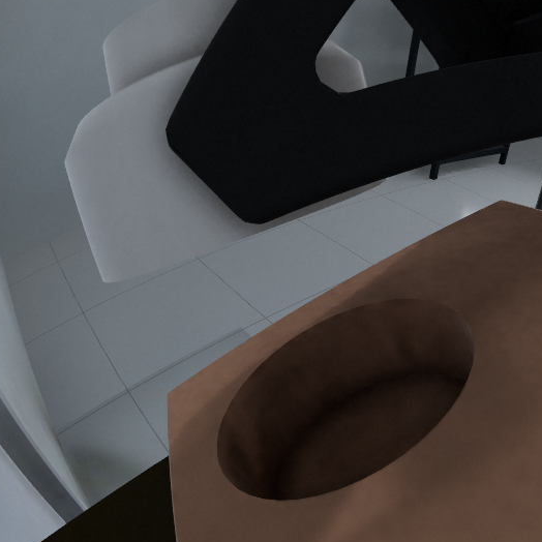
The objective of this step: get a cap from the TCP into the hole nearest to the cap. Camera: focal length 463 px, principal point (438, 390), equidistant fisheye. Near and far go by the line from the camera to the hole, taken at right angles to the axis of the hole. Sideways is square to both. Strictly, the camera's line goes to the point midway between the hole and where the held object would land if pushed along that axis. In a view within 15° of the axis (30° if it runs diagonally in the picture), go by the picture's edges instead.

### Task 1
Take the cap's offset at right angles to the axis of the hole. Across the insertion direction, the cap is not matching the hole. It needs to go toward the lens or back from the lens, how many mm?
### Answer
Toward the lens, 8.1 mm.
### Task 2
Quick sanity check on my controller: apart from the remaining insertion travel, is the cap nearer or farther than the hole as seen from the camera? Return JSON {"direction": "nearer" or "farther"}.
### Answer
{"direction": "farther"}
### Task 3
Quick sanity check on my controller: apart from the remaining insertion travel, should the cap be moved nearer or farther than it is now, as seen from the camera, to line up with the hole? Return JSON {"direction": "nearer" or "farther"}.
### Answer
{"direction": "nearer"}
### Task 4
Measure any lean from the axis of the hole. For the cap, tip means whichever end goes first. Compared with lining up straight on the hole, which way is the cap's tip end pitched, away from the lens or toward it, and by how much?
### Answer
Toward the lens, 3°
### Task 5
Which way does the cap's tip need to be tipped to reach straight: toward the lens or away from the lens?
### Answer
Away from the lens, by 3°.
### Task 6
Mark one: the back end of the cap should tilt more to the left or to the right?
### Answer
left
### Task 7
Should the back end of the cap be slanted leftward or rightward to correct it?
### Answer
It should be slanted leftward.
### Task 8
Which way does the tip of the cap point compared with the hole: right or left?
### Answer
Left
